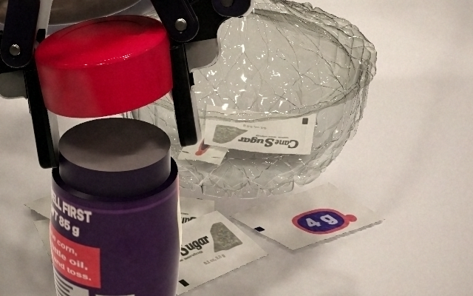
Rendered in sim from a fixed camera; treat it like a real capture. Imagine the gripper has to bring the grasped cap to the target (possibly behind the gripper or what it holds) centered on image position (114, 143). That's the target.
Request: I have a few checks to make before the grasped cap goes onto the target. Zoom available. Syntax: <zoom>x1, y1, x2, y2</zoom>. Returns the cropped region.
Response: <zoom>20, 0, 250, 230</zoom>
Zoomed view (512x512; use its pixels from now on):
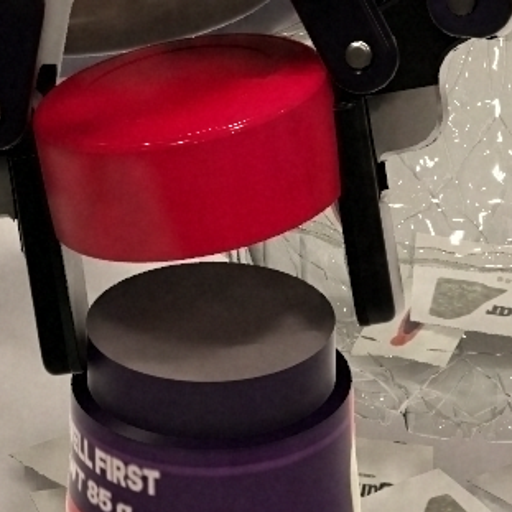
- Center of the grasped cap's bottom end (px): [202, 200]
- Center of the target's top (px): [210, 319]
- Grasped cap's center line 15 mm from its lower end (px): [184, 117]
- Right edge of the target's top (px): [336, 317]
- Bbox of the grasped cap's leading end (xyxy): [54, 140, 350, 263]
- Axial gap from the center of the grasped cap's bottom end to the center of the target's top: 19.7 mm
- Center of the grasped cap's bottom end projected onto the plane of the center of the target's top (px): [203, 303]

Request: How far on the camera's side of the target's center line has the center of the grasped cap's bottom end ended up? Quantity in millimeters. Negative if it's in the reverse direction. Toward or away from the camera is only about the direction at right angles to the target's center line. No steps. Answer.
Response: -5.8

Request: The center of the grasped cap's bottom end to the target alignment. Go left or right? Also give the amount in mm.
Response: 1.1 mm right

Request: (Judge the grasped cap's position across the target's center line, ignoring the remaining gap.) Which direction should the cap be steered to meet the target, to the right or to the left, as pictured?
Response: It should be steered to the right.

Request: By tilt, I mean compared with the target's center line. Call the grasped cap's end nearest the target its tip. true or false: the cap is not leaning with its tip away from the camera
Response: true

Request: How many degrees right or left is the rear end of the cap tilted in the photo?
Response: 10° left.

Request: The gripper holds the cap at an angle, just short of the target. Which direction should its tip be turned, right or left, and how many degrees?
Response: Left, 10 degrees
